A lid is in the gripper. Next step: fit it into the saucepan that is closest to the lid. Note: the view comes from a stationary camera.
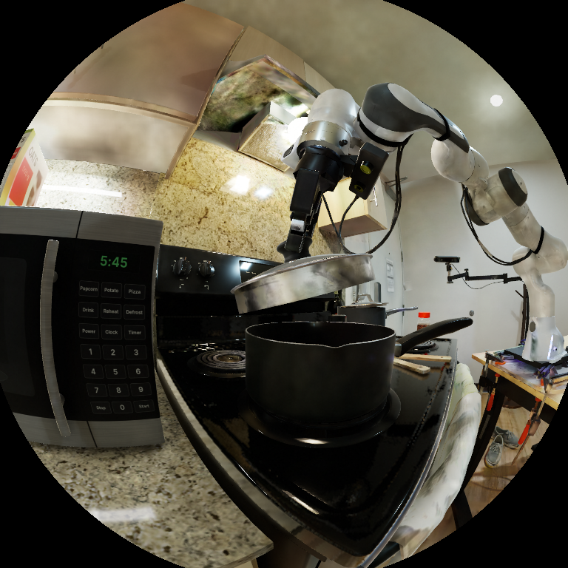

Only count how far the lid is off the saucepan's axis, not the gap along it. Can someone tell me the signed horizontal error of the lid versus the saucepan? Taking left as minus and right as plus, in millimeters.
-20.0 mm

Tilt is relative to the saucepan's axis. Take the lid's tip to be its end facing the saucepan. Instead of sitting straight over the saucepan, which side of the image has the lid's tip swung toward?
Right
